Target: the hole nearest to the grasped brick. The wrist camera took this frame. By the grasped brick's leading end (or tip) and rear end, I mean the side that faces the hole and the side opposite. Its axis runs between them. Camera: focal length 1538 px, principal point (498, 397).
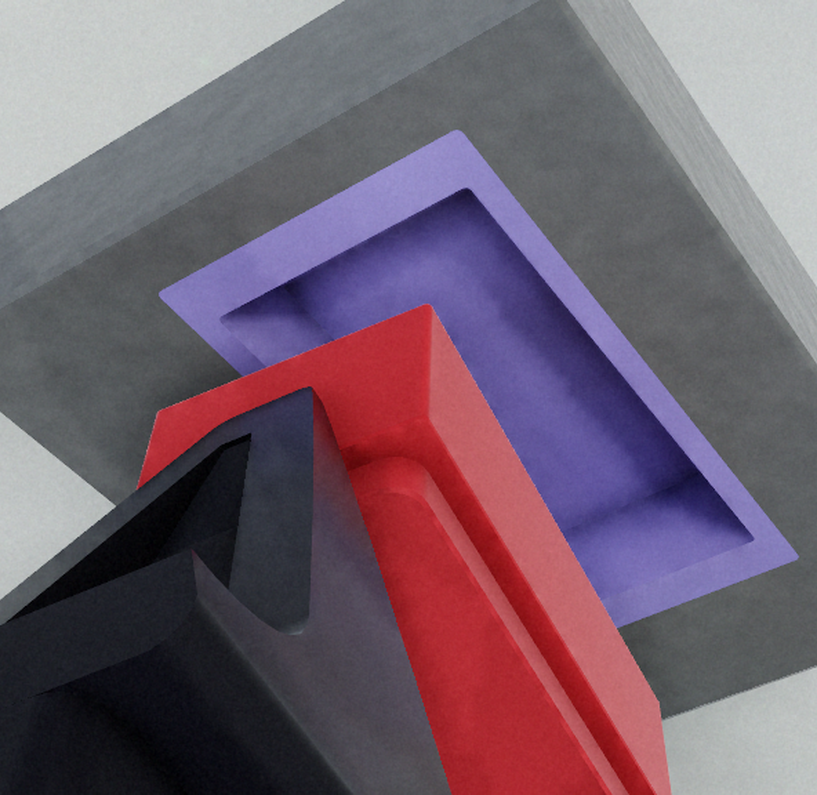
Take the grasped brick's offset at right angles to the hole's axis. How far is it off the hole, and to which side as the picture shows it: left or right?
8.5 mm to the left

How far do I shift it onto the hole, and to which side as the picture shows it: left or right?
8.5 mm to the right

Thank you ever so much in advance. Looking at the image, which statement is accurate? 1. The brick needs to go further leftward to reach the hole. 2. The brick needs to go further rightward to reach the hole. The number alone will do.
2

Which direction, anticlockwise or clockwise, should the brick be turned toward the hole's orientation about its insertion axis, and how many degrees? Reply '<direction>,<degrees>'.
anticlockwise,8

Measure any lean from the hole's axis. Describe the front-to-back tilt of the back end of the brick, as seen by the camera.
Leaning toward the camera

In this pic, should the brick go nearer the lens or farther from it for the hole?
Nearer

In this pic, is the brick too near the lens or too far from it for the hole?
Too far
